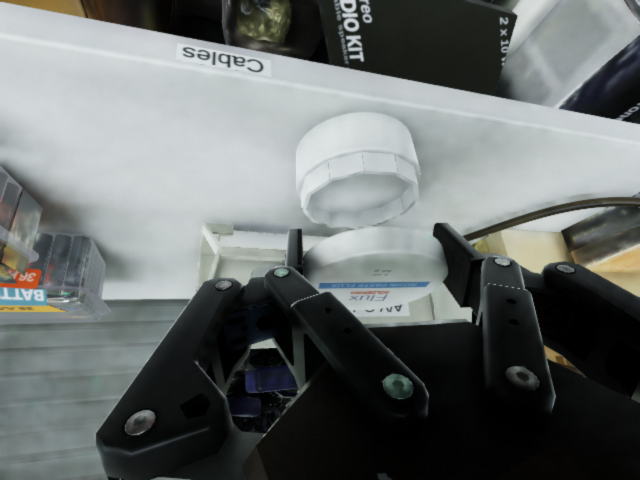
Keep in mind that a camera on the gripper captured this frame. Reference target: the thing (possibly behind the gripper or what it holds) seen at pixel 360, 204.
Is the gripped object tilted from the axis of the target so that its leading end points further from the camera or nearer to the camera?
further
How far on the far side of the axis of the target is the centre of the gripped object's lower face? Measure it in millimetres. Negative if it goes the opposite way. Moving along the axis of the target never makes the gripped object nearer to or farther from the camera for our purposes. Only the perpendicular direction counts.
0.7
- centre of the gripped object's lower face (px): [370, 261]
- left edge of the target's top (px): [303, 213]
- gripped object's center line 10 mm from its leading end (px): [373, 281]
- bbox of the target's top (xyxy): [302, 171, 419, 228]
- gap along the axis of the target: 29.5 mm
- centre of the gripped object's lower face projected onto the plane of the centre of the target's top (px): [362, 204]
